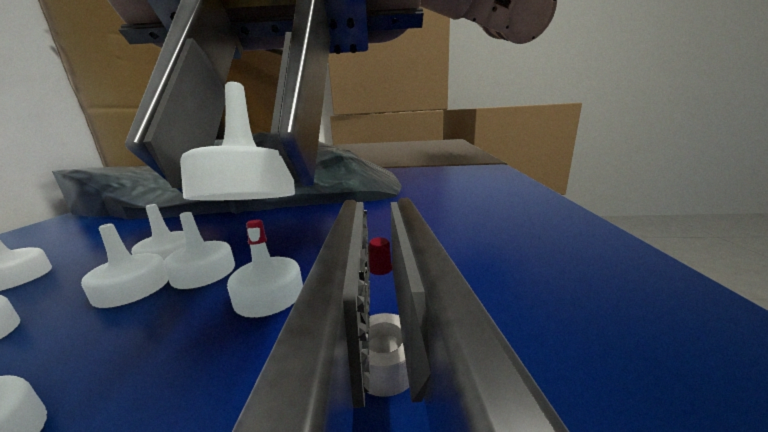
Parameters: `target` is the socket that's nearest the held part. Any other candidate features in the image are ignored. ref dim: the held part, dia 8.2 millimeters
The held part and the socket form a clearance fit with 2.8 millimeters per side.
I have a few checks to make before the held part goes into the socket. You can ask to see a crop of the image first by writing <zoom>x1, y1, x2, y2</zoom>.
<zoom>310, 200, 500, 390</zoom>
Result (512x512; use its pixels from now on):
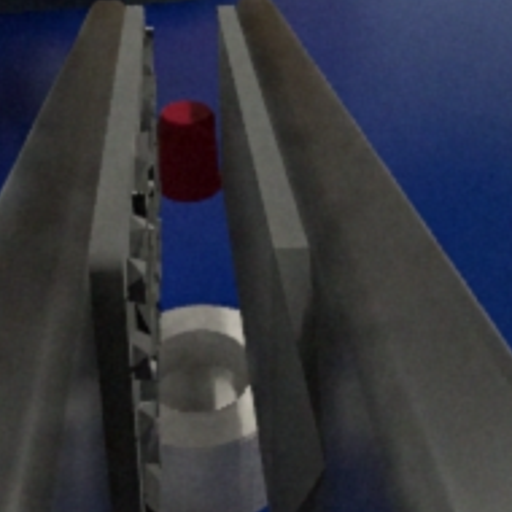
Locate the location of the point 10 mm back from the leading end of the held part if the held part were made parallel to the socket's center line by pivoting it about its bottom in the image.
[184, 110]
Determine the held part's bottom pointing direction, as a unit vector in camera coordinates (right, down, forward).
[0.03, 0.93, 0.37]
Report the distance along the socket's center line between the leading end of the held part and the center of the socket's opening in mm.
23 mm
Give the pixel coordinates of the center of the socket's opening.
[198, 368]
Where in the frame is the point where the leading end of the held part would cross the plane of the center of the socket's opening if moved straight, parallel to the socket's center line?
[198, 332]
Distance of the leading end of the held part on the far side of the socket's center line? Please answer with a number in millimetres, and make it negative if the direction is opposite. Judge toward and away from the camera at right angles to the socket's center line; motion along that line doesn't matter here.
6
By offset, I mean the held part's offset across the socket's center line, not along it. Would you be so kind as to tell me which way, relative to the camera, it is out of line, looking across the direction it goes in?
Away from the camera
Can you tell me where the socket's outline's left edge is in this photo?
[142, 372]
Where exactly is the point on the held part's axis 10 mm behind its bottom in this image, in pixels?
[186, 111]
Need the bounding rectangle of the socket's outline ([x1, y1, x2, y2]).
[143, 329, 253, 412]
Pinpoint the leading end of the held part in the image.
[189, 184]
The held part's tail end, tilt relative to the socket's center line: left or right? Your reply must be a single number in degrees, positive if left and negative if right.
-1
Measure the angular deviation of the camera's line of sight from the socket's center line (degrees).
46°
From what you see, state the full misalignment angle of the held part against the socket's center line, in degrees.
2°
